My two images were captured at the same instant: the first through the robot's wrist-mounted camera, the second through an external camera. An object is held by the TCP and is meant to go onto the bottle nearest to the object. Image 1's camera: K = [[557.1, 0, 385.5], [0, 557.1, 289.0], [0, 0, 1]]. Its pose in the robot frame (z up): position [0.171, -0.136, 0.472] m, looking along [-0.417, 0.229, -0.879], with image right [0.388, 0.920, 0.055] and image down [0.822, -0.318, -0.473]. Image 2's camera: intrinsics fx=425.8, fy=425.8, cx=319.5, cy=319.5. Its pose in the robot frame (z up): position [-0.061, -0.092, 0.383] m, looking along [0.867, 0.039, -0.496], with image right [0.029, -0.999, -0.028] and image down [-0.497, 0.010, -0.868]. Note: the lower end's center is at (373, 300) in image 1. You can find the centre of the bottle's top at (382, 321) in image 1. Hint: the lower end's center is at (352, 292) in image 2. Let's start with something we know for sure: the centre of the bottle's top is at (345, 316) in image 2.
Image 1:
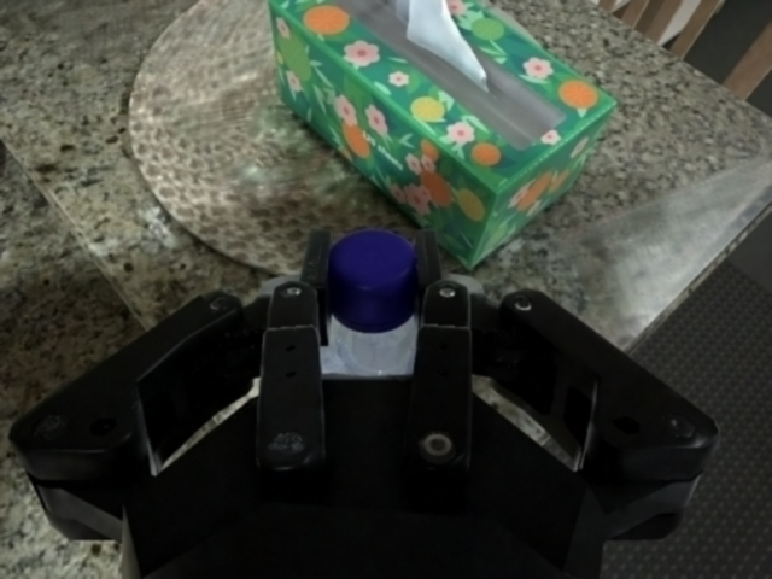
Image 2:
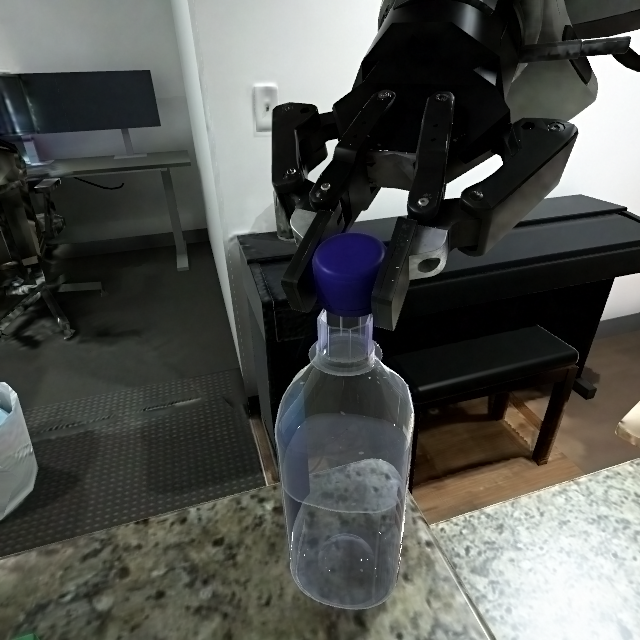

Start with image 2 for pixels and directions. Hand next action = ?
Tilt the object's top 3° right and 17° to the far side, pivoting on its lower end. Shift the object 2.9 mm left and 2.7 mm to the far side. Then slide it straight on.
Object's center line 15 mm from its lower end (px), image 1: (372, 267)
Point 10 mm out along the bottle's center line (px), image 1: (384, 308)
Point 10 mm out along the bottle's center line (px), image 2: (345, 294)
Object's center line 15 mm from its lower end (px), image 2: (350, 263)
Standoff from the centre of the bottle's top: 12.7 mm
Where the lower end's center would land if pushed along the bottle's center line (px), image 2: (352, 319)
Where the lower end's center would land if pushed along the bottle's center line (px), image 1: (372, 317)
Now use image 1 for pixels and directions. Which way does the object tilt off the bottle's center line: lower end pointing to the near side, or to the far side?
Near side
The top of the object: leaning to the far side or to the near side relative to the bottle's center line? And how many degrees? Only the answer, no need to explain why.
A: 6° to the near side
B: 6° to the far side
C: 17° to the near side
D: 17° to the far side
D
